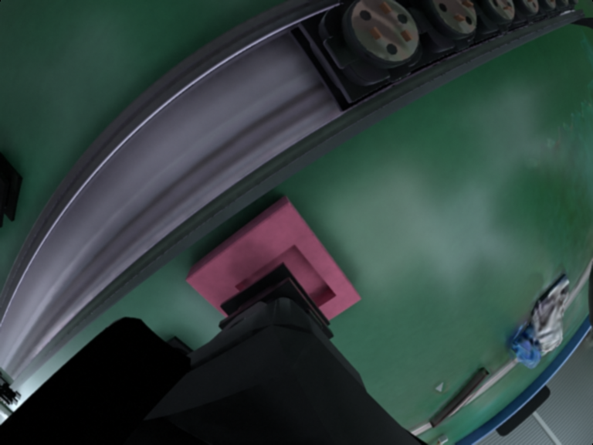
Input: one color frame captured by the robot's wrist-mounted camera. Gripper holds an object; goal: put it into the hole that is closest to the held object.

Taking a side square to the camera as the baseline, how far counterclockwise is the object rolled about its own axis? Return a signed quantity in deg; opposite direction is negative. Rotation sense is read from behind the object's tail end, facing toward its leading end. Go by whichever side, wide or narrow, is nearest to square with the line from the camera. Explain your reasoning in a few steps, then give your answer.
Across its leading end, its midline runs from (246, 332) to (307, 293)
Square to the camera, that would run from (238, 314) to (313, 311)
So it's rolled about 34° counterclockwise
Final answer: 34

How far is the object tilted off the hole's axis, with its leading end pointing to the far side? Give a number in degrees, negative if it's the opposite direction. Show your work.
If it were straight, the object would be seen about 40° from end-on
It's seen about 29° from end-on
Its tail end leans 40 - 29 = 11° to the near side, so its leading end points to the far side
Final answer: 11

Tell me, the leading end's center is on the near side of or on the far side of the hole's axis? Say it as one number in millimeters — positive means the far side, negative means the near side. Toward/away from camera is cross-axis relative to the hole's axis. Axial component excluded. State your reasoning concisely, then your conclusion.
Leading end at (276, 313), hole at (287, 292)
Gap along the axis ≈ 17.4 mm
Pushed straight in, it lands at (273, 295)
Its miss has a component of 1.0 px to the far side
Scale that way ≈ 1.35 px/mm
Offset = 1.0 / 1.35 = 0.7 mm
Final answer: 0.7
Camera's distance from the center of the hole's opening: 15.3 cm
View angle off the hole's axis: 36 deg
